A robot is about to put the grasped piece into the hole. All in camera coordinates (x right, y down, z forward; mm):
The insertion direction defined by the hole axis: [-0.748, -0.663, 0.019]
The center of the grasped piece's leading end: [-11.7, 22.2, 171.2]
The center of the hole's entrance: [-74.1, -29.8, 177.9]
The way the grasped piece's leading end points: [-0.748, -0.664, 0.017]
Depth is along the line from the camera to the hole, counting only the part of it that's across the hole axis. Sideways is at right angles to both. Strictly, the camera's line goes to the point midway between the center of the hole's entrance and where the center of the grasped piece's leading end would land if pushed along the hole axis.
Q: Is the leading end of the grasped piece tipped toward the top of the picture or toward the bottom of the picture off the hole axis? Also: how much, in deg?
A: 0.0°

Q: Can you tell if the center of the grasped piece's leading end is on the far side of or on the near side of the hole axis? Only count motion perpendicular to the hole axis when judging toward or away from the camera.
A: near side

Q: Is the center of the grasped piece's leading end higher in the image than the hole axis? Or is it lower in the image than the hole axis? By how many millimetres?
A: higher, 2 mm
